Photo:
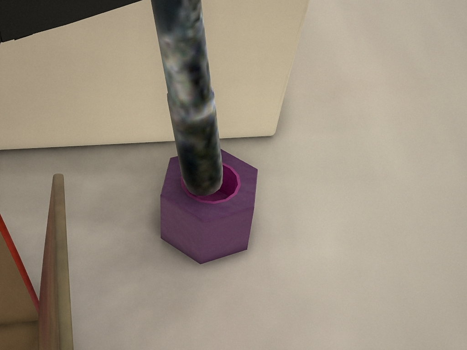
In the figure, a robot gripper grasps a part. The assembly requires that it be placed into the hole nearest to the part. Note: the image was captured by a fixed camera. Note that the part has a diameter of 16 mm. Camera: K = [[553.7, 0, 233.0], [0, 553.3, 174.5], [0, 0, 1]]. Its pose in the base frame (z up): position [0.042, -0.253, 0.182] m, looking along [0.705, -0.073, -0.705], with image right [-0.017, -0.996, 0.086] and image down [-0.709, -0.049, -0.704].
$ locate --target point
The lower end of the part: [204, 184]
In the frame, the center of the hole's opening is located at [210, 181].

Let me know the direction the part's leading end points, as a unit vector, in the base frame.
[-0.03, -0.16, -0.99]
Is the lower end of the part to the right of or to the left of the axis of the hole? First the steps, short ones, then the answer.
Leading end at [204, 184], hole at [210, 181]
Gap along the axis ≈ 1.2 mm
Pushed straight in, it lands at [204, 186]
Its miss has a component of 6.3 px left
Scale that way ≈ 2.57 px/mm
Offset = 6.3 / 2.57 = 2.5 mm
Answer: left
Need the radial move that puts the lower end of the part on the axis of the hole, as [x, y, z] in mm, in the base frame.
[3.2, -2.6, 0.0]
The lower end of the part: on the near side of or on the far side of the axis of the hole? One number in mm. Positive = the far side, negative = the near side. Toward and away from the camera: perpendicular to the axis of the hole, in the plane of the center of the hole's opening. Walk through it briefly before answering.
Leading end at [204, 184], hole at [210, 181]
Gap along the axis ≈ 1.2 mm
Pushed straight in, it lands at [204, 186]
Its miss has a component of 6.1 px to the near side
Scale that way ≈ 1.85 px/mm
Offset = 6.1 / 1.85 = 3.3 mm
Answer: -3.3
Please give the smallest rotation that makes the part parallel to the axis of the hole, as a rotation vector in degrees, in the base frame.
[9, -2, 0]
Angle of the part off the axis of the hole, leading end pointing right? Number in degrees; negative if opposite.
9
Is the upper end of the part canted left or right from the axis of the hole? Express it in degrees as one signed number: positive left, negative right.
9
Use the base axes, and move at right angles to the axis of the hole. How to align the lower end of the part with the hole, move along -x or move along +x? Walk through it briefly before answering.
Move right ≈ 2.4 mm, along [-0.04, -1.00, 0.00]
Move to the far side ≈ 3.3 mm, along [1.00, -0.04, 0.00]
x: 2.4 × -0.04 + 3.3 × 1.0 = 3.2 mm
Answer: +x
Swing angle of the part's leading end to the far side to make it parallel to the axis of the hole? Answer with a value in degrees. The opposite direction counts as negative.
1
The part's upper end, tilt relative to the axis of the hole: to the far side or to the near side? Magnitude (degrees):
far side, 1°
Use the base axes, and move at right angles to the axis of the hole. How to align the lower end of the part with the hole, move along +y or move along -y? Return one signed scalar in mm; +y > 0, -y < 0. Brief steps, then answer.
Move right ≈ 2.4 mm, along [-0.04, -1.00, 0.00]
Move to the far side ≈ 3.3 mm, along [1.00, -0.04, 0.00]
y: 2.4 × -1.0 + 3.3 × -0.04 = -2.5 mm
Answer: -2.5
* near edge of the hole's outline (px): [209, 201]
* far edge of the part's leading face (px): [205, 171]
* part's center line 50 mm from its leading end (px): [187, 74]
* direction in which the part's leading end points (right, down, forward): [0.07, 0.72, 0.69]
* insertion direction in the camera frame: [-0.09, 0.70, 0.71]
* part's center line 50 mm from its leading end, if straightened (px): [211, 77]
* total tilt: 9°
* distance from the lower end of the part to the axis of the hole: 4.1 mm
